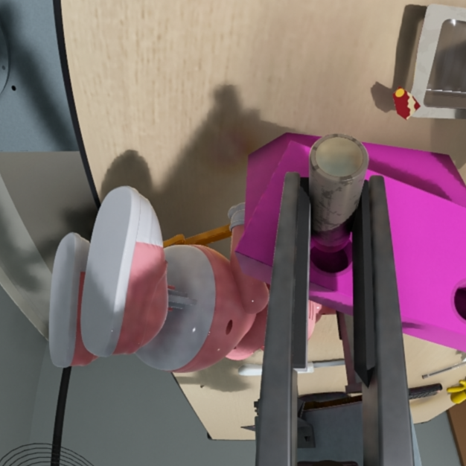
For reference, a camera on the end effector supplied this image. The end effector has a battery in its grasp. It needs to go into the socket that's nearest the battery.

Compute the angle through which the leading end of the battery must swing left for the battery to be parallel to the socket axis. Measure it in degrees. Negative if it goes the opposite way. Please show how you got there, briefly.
Leading end at (329, 235)
50 mm back along its center line: (339, 156)
If it were straight, that would be at (354, 159)
The difference has a component of 15.7 px left
At about 4.27 px/mm, that's 15.7 / 4.27 = 3.7 mm
Its rear end leans asin(3.7 / 50) = 4° that way, so its leading end points right
Answer: +4
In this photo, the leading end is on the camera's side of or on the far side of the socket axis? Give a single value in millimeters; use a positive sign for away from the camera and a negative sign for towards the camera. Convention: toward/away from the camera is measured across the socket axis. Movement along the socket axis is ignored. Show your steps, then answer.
Leading end at (329, 235), socket at (331, 251)
Gap along the axis ≈ 11.5 mm
Pushed straight in, it lands at (326, 246)
Its miss has a component of 2.8 px away from the camera
Scale that way ≈ 2.46 px/mm
Offset = 2.8 / 2.46 = 1.1 mm
Answer: +1.1
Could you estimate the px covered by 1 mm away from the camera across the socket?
2.5
